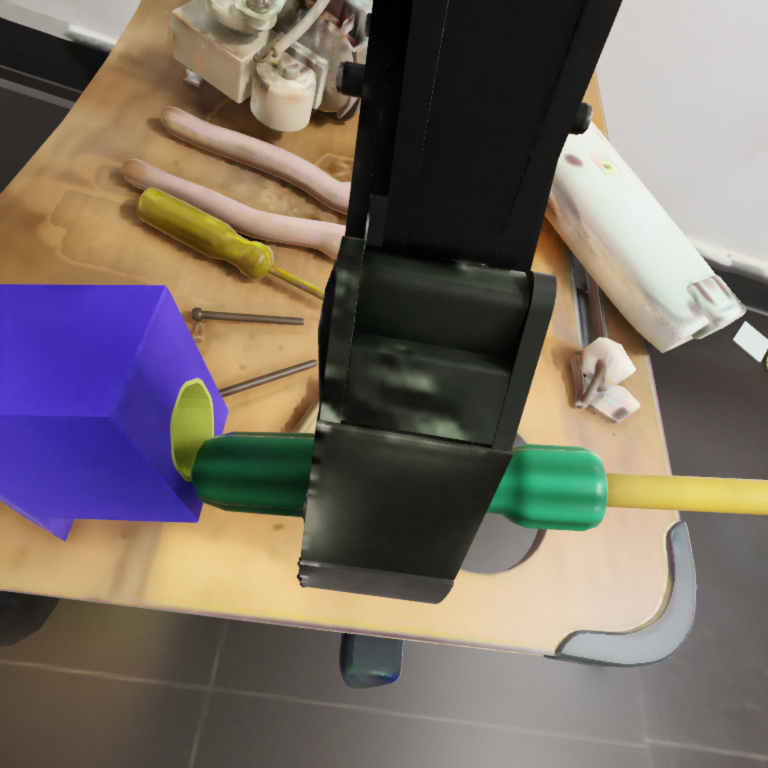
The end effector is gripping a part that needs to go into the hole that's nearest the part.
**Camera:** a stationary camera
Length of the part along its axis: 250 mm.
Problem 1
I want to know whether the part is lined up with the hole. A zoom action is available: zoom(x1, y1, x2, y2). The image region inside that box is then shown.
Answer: zoom(40, 300, 340, 600)
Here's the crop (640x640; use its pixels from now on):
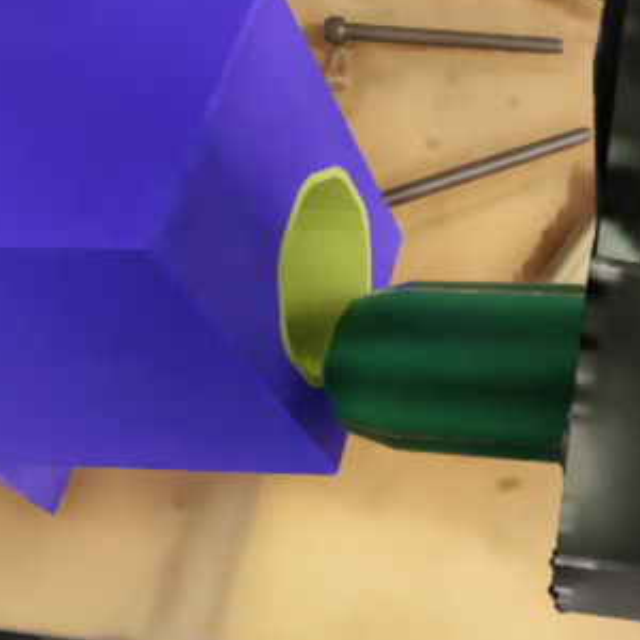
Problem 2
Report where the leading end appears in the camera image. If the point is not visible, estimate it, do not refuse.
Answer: (337, 360)
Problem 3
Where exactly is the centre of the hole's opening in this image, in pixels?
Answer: (329, 275)
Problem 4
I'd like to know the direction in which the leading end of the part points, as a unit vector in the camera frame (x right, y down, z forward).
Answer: [-1.00, -0.04, 0.06]
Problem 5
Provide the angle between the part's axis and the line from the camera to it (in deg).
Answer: 68°
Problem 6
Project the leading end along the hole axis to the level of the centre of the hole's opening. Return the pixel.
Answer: (326, 360)
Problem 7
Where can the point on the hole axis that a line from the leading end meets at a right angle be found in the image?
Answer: (340, 275)
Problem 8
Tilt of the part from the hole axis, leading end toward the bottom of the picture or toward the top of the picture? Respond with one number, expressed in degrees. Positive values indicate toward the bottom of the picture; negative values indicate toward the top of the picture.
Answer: -1
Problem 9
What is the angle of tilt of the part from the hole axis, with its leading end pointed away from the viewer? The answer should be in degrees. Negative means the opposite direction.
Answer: 0
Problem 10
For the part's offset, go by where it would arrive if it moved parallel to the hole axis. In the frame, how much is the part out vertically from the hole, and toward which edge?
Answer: 12 mm, toward the bottom edge
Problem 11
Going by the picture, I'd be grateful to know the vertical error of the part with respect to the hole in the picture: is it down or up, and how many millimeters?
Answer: Down, 12 mm
